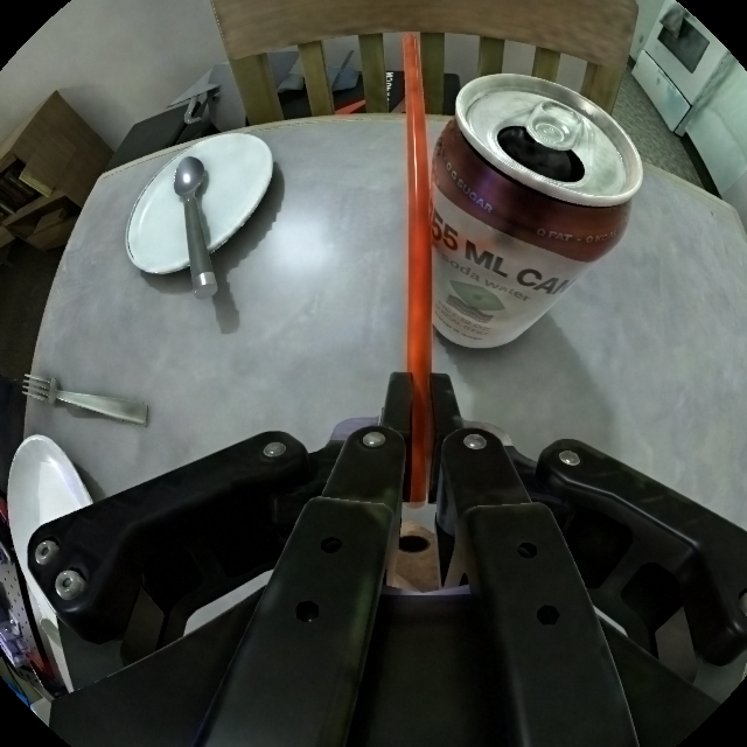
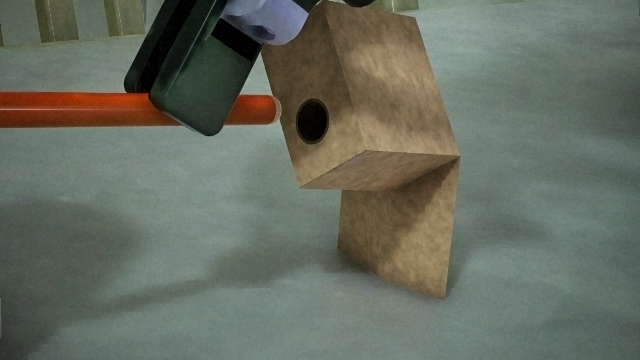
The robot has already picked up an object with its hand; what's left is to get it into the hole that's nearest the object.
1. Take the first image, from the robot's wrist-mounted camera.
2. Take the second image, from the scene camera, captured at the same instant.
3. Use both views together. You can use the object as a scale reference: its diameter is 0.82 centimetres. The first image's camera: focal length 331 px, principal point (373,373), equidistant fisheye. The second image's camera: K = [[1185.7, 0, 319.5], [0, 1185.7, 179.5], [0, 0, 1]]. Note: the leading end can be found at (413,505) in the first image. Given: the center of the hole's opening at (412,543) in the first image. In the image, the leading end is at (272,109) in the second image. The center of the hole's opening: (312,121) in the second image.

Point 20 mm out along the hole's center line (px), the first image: (414,494)
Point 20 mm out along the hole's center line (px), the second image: (261,117)
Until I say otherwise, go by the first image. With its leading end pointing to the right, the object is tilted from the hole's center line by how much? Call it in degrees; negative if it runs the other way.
-1
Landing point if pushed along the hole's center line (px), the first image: (411,546)
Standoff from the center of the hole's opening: 16.7 mm
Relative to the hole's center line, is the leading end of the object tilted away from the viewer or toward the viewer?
Toward
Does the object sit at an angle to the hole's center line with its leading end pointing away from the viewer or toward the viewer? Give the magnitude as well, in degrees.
Toward, 4°
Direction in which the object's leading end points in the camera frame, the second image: [0.70, -0.04, 0.71]
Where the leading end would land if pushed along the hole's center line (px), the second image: (314,113)
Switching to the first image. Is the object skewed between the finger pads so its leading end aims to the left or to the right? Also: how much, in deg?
0°
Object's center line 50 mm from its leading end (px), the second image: (122,110)
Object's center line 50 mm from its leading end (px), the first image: (419,356)
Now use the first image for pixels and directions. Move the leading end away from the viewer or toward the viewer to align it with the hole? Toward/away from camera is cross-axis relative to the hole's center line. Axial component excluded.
Away
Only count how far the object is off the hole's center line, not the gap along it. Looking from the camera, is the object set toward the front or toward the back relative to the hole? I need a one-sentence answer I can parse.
It is set toward the front.
